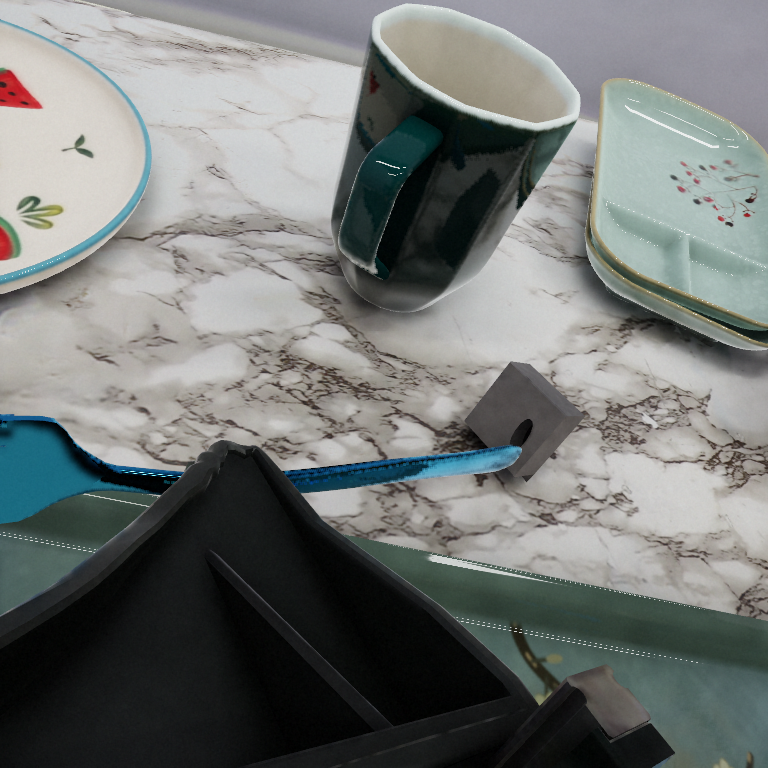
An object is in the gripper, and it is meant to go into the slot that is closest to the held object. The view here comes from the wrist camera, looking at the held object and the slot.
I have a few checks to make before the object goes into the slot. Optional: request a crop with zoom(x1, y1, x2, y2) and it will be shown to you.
zoom(460, 390, 580, 510)
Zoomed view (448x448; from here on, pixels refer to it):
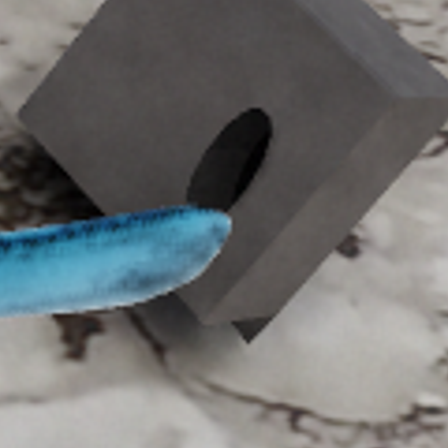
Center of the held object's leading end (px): [214, 246]
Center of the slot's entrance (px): [227, 167]
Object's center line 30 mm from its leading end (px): [52, 264]
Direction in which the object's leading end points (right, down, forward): [0.64, 0.03, 0.76]
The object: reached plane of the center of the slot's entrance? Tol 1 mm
No
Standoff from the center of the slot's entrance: 15.0 mm
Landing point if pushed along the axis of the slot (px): [285, 240]
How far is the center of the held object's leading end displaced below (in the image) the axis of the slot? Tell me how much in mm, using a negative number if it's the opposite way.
8.0
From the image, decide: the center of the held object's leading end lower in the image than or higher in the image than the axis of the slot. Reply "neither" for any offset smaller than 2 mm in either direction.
Lower
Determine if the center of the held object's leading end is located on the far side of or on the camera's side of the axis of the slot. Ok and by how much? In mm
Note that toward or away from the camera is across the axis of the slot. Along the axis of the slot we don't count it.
Camera's side, 6.0 mm
